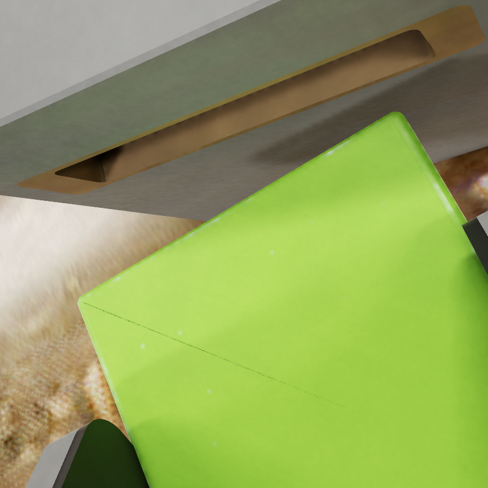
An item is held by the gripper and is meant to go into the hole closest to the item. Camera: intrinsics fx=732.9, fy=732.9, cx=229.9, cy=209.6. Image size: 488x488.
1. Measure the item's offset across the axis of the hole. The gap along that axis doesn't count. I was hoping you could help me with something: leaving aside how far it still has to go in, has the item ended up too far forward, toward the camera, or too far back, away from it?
back
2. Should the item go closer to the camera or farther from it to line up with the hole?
Closer
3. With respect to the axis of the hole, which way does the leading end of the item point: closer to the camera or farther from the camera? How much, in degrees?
8° farther
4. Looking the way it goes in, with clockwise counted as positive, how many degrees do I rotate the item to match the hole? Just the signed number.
-5
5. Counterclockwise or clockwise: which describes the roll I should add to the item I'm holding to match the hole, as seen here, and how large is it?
Counterclockwise, 5°.
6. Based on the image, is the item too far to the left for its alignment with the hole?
Yes
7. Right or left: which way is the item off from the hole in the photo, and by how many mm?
Left, 2 mm
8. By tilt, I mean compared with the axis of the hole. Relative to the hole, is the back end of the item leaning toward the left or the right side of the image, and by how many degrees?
Toward the right side, 11 degrees
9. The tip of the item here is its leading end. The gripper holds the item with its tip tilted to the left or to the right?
The tip is tilted to the left.
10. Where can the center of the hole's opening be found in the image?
(234, 118)
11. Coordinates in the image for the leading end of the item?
(237, 214)
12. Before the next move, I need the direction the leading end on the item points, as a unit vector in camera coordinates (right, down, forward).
[-0.40, -0.86, 0.32]
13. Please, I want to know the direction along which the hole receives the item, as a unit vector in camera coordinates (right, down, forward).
[-0.23, -0.96, 0.19]
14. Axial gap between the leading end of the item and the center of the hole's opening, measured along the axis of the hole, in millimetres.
12 mm
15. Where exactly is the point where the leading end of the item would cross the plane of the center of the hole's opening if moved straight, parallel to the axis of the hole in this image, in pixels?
(217, 130)
